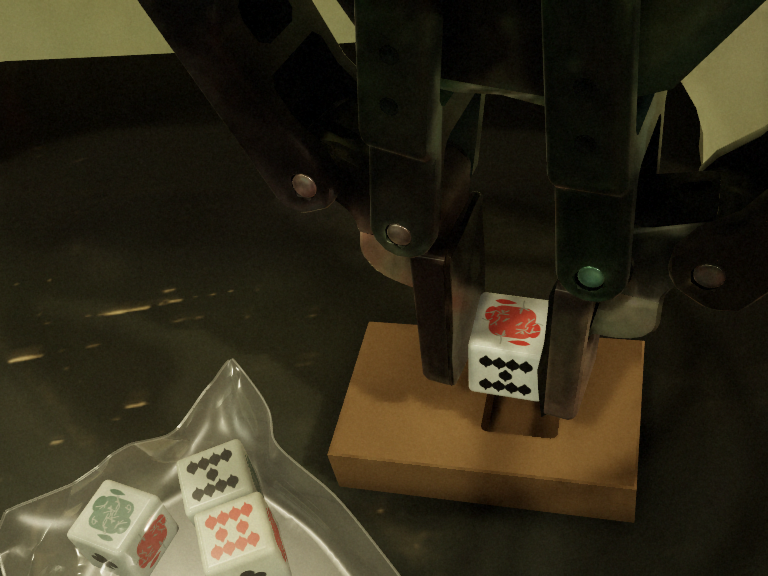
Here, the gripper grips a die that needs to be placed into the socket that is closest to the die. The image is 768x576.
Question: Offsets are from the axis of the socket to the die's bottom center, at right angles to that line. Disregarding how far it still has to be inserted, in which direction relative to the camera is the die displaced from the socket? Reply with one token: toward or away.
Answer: toward
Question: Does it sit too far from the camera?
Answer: No.
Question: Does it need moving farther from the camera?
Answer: Yes.
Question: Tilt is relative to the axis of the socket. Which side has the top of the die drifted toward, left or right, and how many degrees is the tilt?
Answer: Right, 5°
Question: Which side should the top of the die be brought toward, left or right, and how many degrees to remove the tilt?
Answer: Left, 5°
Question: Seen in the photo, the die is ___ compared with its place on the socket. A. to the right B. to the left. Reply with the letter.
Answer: B
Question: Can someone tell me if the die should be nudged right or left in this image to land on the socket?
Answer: It should be nudged right.
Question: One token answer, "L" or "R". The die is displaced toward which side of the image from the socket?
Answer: L
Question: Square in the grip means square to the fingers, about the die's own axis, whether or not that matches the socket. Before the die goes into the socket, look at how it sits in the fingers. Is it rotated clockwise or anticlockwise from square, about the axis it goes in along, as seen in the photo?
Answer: It's rotated anticlockwise from square.
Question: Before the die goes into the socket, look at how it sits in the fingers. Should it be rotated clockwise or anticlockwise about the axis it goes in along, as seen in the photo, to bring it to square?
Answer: It should be rotated clockwise.
